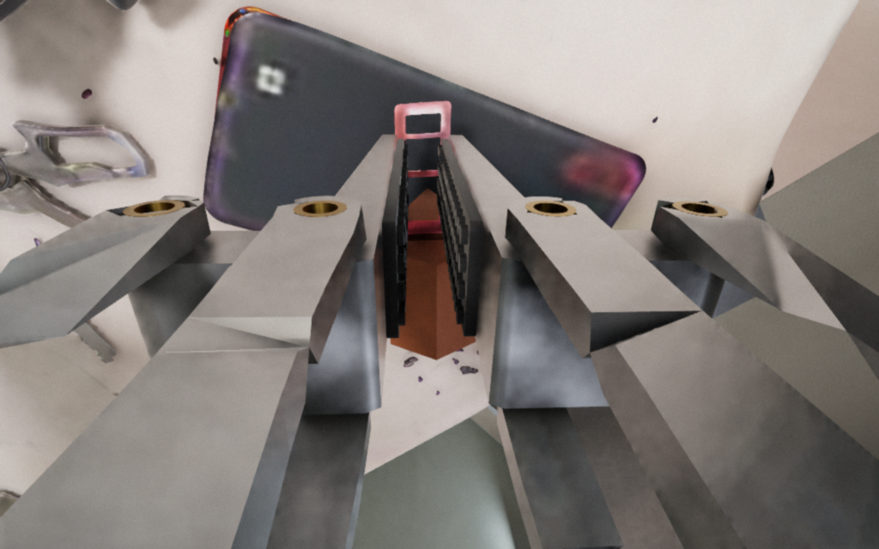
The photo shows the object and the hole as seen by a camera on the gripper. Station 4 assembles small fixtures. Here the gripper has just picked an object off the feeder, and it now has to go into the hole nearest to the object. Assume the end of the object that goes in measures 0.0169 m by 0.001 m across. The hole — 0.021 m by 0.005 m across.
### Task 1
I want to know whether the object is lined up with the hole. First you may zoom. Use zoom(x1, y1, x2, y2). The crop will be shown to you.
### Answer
zoom(310, 30, 570, 290)
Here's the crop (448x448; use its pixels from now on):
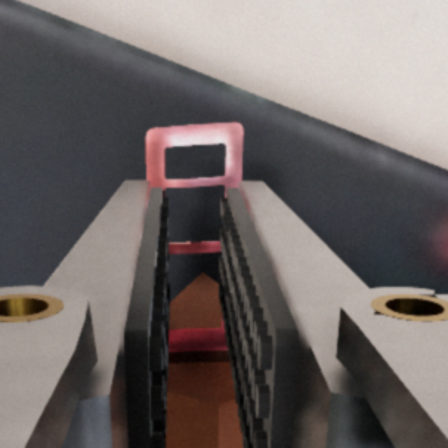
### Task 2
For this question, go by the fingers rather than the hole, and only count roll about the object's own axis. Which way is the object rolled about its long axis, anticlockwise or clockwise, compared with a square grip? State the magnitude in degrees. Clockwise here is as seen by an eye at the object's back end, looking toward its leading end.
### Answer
0.2° clockwise
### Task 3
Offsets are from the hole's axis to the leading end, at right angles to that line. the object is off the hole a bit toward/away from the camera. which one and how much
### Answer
toward, 2.2 mm
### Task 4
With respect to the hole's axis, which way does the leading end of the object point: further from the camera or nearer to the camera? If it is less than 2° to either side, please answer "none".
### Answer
Nearer
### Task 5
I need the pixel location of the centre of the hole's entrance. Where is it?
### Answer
(212, 356)
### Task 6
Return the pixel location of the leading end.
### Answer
(192, 351)
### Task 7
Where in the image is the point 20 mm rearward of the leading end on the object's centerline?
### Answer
(190, 242)
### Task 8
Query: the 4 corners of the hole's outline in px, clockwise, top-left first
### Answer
(157, 351), (266, 348), (269, 360), (156, 363)
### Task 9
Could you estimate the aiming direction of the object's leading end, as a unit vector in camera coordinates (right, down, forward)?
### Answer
[0.00, 0.92, 0.39]
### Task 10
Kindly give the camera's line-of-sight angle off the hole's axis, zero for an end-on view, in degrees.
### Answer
62.3
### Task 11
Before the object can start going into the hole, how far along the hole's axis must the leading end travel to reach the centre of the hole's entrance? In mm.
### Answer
2.0 mm
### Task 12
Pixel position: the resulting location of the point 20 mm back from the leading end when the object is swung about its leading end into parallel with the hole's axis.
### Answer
(190, 247)
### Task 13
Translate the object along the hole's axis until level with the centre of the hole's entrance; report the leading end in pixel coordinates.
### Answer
(192, 361)
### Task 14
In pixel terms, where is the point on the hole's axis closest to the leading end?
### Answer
(212, 346)
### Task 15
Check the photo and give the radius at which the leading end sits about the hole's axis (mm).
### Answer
4.4
